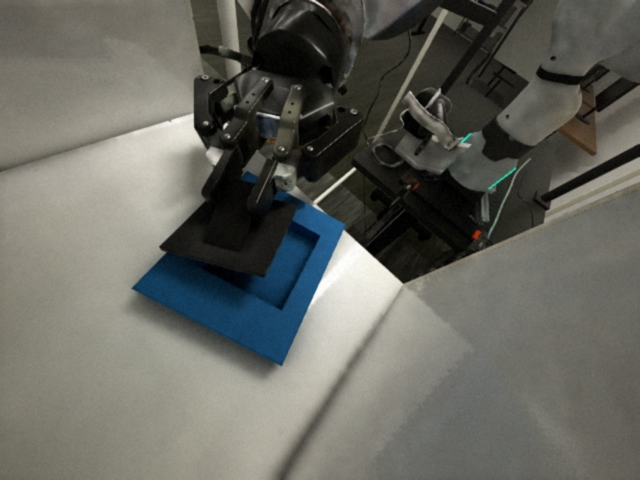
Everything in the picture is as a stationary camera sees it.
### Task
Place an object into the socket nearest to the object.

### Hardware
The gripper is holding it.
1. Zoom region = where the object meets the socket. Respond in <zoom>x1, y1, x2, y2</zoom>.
<zoom>40, 70, 400, 430</zoom>
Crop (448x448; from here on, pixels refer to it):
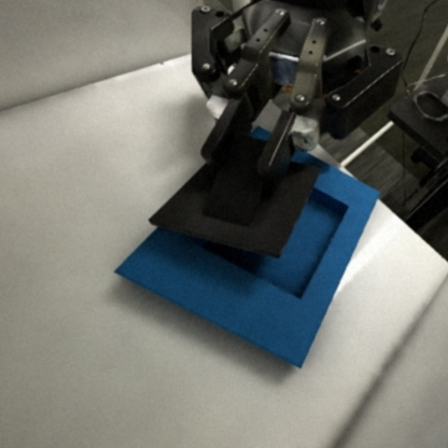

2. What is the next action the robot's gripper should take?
Tilt the object's upper end 6° right and 15° to the near side, pivoting on its leading end. Twist it 9° clockwise, as seen from its upper end. Move the object 17.8 mm right and 10.6 mm to the near side. Then guide it straight in.

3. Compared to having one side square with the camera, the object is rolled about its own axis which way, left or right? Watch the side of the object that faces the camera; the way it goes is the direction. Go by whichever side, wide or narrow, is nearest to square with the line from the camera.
Left
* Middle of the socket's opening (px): [279, 221]
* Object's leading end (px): [248, 195]
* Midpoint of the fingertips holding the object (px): [240, 173]
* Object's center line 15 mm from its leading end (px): [243, 175]
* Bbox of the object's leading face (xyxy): [151, 149, 320, 260]
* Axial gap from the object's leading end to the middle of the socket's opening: 13.8 mm
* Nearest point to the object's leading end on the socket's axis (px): [280, 212]
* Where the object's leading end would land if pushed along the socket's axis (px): [249, 206]
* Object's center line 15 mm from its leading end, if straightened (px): [246, 181]
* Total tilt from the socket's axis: 16°
